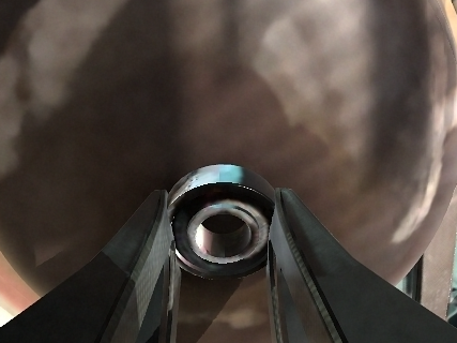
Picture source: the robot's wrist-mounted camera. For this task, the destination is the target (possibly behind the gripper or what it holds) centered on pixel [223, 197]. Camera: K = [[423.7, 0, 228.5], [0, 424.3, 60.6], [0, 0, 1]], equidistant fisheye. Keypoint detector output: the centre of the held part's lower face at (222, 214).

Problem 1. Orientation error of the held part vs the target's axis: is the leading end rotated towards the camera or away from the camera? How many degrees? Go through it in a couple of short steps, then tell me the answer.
Leading end at (222, 214)
10 mm back along its center line: (223, 239)
If it were straight, that would be at (224, 236)
The difference has a component of 2.3 px away from the camera
At about 3.68 px/mm, that's 2.3 / 3.68 = 0.6 mm
Its tail end leans asin(0.6 / 10) = 3° that way, so its leading end points towards the camera
=> towards, 3°

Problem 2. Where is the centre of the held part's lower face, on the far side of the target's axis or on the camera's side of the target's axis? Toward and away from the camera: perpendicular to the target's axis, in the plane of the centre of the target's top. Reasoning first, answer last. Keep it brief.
Leading end at (222, 214), target at (223, 197)
Gap along the axis ≈ 6.4 mm
Pushed straight on, it lands at (221, 201)
Its miss has a component of 3.9 px away from the camera
Scale that way ≈ 3.41 px/mm
Offset = 3.9 / 3.41 = 1.1 mm
=> far side

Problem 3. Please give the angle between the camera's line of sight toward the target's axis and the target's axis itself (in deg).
28°

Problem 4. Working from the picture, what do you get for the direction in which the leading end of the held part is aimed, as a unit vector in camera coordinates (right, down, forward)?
[-0.03, -0.23, 0.97]

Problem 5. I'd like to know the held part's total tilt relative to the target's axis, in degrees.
4°

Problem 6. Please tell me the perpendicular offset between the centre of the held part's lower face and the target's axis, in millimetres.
1.3 mm
